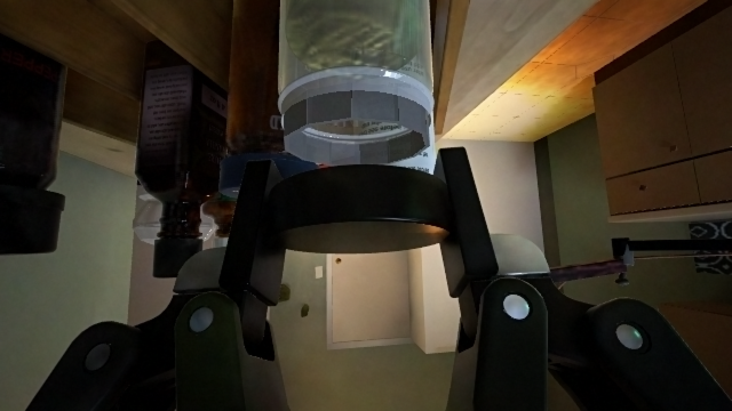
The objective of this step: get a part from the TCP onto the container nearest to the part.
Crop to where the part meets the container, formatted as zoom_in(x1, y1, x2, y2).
zoom_in(220, 40, 520, 340)
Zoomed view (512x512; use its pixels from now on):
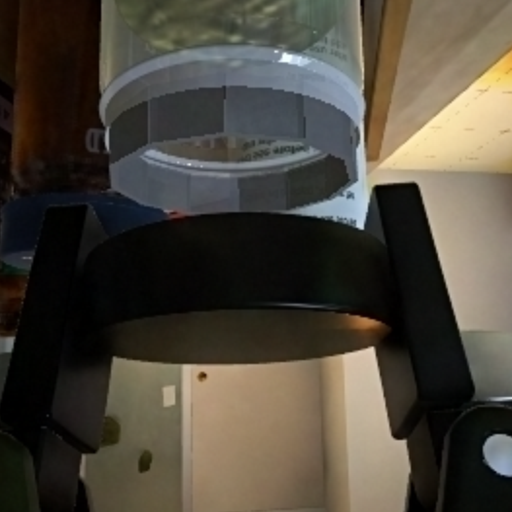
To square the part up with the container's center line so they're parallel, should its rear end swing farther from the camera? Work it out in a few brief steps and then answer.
If it were straight, the part would be seen about 81° from end-on
It's seen about 72° from end-on
Its rear end leans 81 - 72 = 9° closer to the camera, so its leading end points farther from the camera
Final answer: Yes
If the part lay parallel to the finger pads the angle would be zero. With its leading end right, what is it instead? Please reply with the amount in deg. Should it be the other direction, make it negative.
1
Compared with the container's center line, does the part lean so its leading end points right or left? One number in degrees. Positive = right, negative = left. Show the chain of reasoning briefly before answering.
Leading end at [238, 272]
10 mm back along its center line: [239, 329]
If it were straight, that would be at [239, 330]
The difference has a component of 0.6 px right
At about 5.94 px/mm, that's 0.6 / 5.94 = 0.1 mm
Its rear end leans asin(0.1 / 10) = 1° that way, so its leading end points left
Final answer: -1
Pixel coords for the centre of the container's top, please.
[234, 184]
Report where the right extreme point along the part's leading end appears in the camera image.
[384, 268]
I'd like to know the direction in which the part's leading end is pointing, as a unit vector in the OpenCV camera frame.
[-0.04, -0.96, 0.29]
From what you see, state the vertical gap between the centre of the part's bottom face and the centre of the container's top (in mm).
16.5 mm
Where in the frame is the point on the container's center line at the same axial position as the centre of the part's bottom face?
[235, 274]
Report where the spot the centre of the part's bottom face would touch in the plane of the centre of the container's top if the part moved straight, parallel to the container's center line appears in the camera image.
[236, 180]
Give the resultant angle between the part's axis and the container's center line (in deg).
9°
